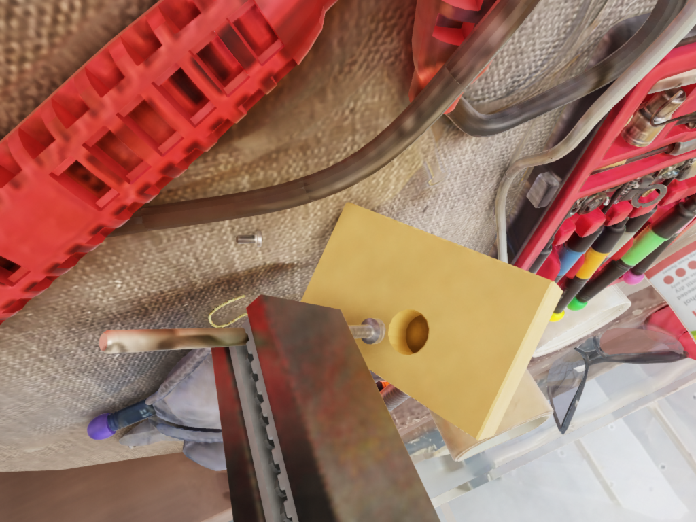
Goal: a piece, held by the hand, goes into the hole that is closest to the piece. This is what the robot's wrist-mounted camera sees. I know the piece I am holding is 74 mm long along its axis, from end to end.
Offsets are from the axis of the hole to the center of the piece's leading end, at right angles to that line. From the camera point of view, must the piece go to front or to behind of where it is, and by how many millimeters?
To front, 6 mm

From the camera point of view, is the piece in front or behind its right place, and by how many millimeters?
Behind, 6 mm

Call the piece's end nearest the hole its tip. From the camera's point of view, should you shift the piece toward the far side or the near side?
The near side

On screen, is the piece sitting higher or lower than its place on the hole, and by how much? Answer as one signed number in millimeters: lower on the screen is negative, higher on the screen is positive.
-1 mm

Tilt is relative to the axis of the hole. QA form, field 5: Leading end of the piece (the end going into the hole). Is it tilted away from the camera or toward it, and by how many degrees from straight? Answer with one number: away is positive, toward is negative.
-4°

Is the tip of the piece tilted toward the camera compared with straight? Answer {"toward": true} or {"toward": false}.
{"toward": true}

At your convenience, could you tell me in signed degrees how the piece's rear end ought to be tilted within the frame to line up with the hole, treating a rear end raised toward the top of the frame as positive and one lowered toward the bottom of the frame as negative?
+8°

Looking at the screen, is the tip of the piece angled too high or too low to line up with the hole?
Too high

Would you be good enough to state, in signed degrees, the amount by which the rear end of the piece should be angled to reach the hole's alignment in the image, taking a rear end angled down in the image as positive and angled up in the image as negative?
-8°
